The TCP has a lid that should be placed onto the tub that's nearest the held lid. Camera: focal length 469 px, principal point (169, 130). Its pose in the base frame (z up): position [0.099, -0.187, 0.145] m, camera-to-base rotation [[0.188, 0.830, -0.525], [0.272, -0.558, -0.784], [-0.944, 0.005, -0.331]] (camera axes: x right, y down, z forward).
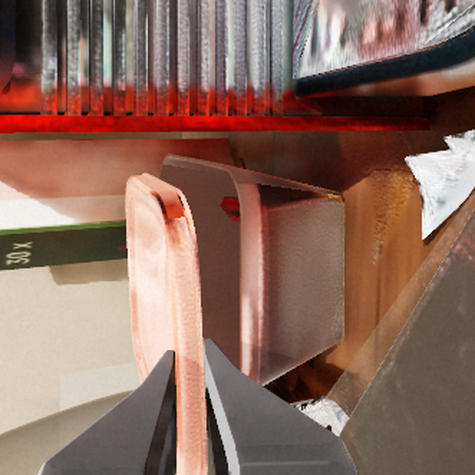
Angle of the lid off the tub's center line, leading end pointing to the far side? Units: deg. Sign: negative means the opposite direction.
-7

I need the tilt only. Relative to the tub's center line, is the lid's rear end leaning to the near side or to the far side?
Far side

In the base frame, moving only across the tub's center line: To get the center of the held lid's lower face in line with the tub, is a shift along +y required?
No

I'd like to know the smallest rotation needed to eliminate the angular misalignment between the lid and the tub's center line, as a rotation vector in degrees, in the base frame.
[-6, 1, 0]

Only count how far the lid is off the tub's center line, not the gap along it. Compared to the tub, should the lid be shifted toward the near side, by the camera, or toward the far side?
Toward the far side, 9 mm.

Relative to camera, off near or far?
Near
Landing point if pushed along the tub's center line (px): (202, 294)
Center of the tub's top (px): (191, 259)
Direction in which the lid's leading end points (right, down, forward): [0.97, -0.05, 0.23]
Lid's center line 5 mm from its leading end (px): (154, 301)
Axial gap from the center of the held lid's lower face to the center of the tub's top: 17 mm
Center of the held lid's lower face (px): (166, 299)

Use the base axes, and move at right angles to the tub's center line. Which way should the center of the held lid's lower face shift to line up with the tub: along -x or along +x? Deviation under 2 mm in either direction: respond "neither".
-x

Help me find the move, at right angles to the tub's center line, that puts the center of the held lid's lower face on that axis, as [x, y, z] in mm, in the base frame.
[-17.6, -4.2, 0.0]

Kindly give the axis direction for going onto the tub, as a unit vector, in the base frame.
[0.00, 0.00, -1.00]

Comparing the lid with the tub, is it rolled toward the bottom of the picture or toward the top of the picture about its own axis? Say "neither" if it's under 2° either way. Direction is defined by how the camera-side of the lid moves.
neither
